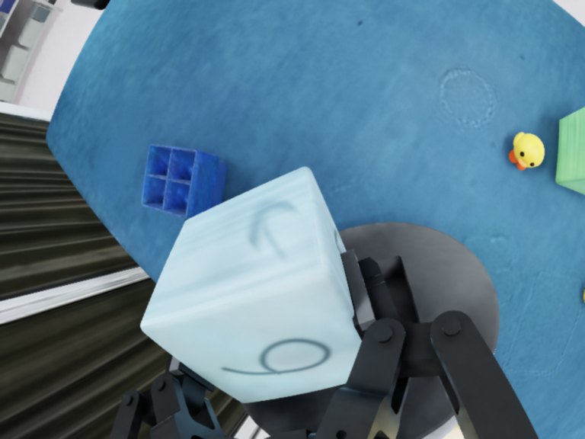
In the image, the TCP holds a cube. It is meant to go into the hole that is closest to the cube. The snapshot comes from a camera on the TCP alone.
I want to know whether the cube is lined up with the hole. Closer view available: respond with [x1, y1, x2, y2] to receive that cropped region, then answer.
[130, 79, 490, 439]
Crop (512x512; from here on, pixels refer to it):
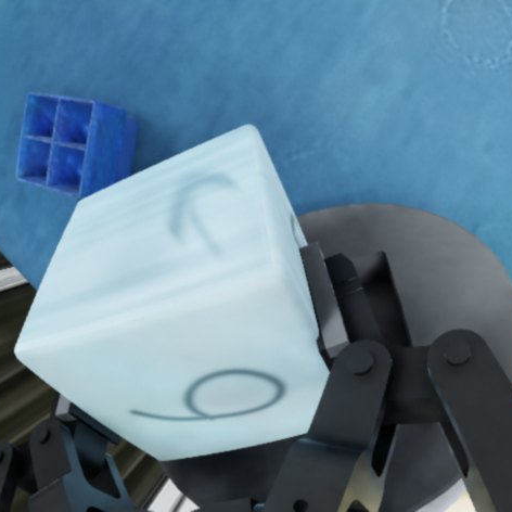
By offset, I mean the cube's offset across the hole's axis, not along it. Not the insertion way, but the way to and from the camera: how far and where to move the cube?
7.6 mm farther from the camera
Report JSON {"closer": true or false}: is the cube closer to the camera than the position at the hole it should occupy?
{"closer": true}
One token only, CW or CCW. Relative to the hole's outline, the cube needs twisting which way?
CW
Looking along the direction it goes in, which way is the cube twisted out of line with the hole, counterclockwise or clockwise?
It's twisted 7° counterclockwise out of line.
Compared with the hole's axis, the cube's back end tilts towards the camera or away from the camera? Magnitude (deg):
Towards, 1°
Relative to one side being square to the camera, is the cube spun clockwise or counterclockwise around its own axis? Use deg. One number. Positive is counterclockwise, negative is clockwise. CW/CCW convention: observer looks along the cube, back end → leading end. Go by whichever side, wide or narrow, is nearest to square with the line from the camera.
-25
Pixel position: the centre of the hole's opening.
(316, 332)
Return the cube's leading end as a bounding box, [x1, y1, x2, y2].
[160, 268, 358, 463]
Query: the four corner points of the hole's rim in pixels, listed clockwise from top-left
(240, 289), (384, 249), (423, 387), (229, 425)
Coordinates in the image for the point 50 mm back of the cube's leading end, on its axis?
(182, 273)
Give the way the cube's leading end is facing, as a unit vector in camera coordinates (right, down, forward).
[0.40, 0.77, 0.50]
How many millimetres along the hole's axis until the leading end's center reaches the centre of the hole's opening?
15.8 mm
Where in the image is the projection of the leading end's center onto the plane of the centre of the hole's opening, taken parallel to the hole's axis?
(261, 381)
